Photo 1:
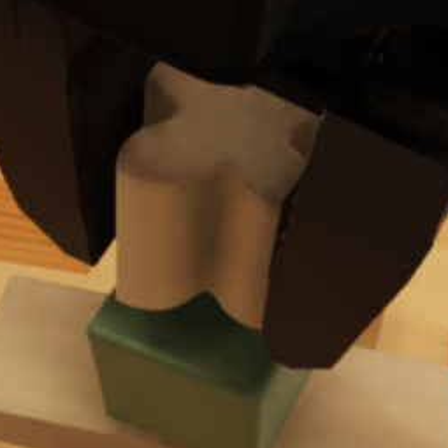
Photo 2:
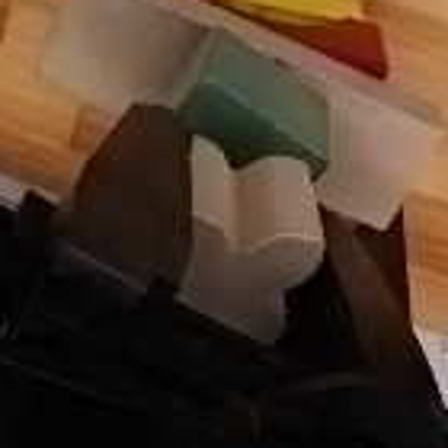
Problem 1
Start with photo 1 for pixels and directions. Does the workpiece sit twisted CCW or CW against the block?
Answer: It sits twisted 18.0° CCW.
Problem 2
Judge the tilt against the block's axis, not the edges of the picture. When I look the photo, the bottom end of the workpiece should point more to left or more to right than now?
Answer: right
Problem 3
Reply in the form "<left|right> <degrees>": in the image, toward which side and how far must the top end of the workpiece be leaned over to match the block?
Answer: left 7.4
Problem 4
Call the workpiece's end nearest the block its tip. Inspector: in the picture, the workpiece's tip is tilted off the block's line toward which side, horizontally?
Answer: Left
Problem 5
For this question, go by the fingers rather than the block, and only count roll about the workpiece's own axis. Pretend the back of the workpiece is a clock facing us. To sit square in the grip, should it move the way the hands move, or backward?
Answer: It should move the way the hands move, 18.1°.
